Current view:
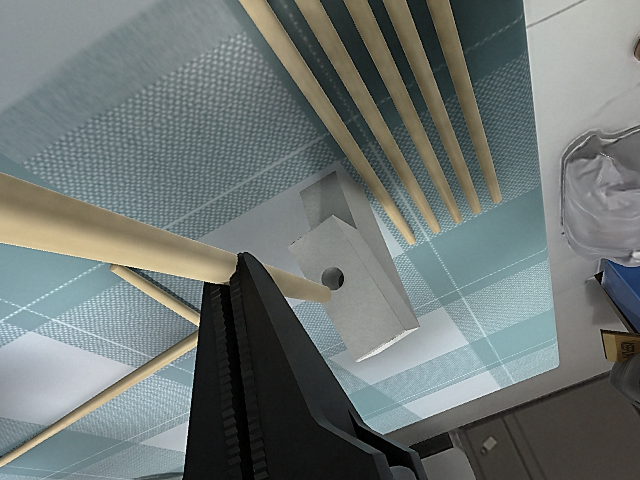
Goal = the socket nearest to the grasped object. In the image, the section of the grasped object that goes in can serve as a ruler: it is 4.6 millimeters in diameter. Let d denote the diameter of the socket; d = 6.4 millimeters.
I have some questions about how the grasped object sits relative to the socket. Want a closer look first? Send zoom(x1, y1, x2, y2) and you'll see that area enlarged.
zoom(250, 230, 370, 350)
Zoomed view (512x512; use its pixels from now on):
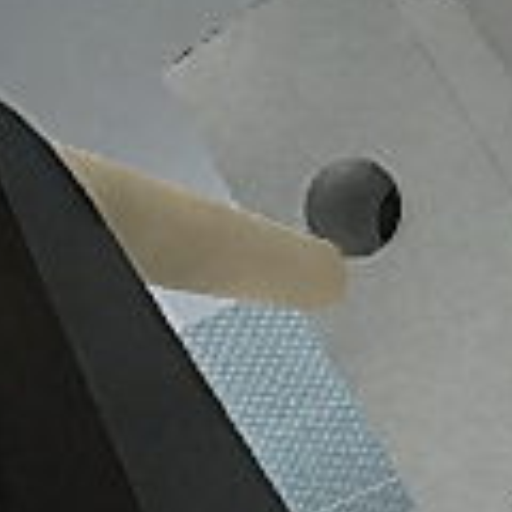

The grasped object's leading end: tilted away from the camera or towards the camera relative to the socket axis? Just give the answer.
towards

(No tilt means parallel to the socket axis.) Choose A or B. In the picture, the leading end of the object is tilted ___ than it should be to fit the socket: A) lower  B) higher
A

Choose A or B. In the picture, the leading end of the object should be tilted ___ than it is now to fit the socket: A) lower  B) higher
B

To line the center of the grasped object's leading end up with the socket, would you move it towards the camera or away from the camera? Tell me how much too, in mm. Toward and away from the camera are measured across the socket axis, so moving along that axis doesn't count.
away, 4 mm

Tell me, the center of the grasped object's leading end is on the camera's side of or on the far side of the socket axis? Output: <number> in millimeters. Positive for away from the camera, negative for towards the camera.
-4

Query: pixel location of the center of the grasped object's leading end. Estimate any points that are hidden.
(315, 276)

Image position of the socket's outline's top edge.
(359, 157)

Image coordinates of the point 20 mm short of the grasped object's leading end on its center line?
(173, 238)

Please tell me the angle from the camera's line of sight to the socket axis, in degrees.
17°

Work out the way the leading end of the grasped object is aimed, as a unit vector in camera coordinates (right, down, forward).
[0.34, 0.19, 0.92]

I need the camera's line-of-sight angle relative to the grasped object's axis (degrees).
20°

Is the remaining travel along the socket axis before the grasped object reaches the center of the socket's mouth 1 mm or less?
no

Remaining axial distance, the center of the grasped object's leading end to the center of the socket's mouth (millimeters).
17 mm

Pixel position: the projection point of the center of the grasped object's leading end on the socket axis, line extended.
(264, 190)

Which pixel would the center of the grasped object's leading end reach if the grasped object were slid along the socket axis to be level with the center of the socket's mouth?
(399, 283)
